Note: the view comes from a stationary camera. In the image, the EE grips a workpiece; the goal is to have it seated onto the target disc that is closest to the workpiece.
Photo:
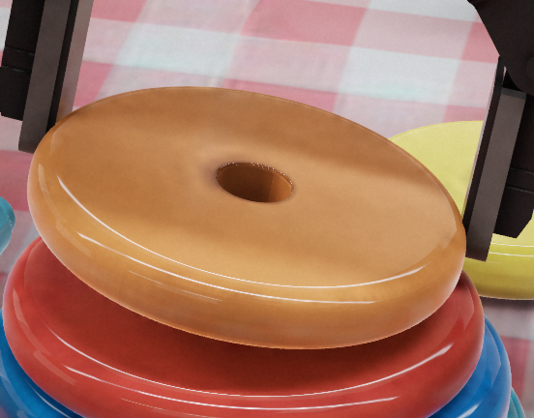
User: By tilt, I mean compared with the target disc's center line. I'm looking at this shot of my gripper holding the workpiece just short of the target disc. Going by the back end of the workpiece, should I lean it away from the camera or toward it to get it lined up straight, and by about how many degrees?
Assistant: Away from the camera, 2°

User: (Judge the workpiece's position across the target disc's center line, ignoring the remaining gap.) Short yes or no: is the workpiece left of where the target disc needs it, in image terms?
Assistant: Yes

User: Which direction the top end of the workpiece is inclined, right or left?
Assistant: It is inclined to the right.

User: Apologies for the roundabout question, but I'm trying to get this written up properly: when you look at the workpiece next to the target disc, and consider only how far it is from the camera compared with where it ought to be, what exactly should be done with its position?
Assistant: Move it farther from the camera

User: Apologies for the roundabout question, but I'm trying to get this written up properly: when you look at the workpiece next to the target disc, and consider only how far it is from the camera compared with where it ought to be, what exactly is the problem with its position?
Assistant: It's too close to the camera

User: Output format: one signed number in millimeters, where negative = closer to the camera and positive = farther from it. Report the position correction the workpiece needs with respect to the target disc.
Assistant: 1
